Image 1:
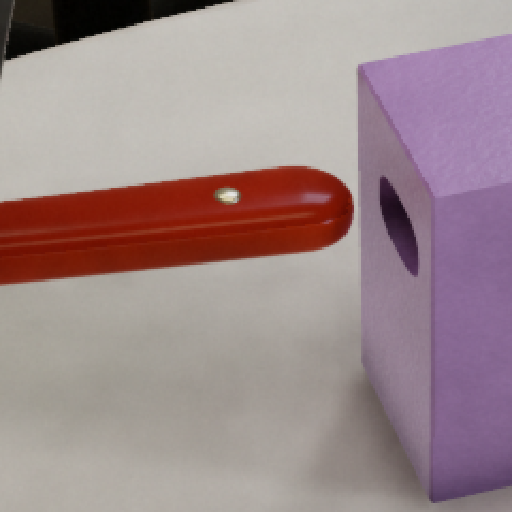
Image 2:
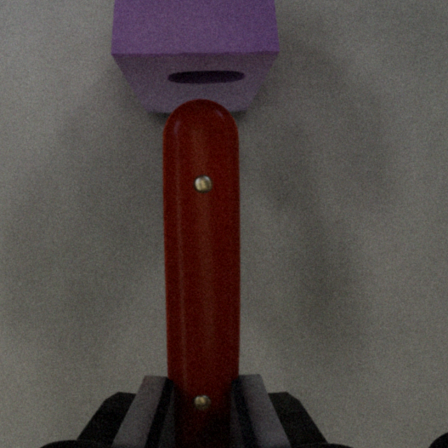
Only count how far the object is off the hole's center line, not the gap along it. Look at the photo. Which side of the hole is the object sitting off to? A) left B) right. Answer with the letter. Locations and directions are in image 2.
A
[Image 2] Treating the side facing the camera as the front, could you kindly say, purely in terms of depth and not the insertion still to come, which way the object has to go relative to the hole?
Toward the back
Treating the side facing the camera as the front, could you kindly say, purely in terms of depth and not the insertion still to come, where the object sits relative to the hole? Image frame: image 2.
In front of it
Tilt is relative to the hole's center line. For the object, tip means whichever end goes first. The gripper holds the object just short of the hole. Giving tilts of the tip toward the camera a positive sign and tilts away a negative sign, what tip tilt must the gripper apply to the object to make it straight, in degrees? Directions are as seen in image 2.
+4°
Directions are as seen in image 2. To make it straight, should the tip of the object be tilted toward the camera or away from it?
The tip should be tilted 4° toward the camera.
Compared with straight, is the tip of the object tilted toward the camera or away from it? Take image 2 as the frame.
The tip is tilted 4° away from the camera.
